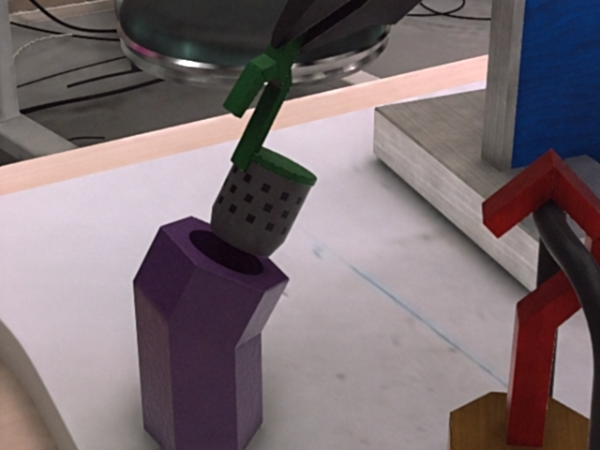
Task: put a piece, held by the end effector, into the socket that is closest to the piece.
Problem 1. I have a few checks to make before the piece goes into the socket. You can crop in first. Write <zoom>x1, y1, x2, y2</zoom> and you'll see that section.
<zoom>120, 0, 460, 340</zoom>
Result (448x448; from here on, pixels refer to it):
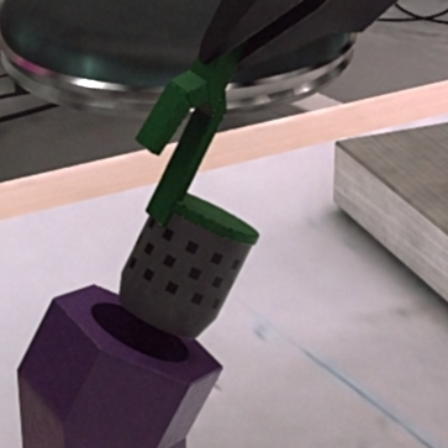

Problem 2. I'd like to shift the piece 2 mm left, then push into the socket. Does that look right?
Not yet. Tilt the piece's tail end 7 deg toward the camera, pivoting on its leading end. Then make that move, and push it straight in.

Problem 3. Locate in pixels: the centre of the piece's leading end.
(157, 318)

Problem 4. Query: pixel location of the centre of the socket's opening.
(140, 331)

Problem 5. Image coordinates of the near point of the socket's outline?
(131, 348)

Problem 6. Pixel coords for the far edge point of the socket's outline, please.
(148, 316)

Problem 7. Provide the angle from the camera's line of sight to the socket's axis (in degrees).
71 deg

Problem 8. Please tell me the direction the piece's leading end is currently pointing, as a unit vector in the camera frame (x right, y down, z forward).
[-0.44, 0.88, 0.17]

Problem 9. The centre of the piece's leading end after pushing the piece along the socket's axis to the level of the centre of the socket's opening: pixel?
(148, 335)

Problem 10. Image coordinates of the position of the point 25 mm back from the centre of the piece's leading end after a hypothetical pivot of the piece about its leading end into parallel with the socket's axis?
(206, 224)
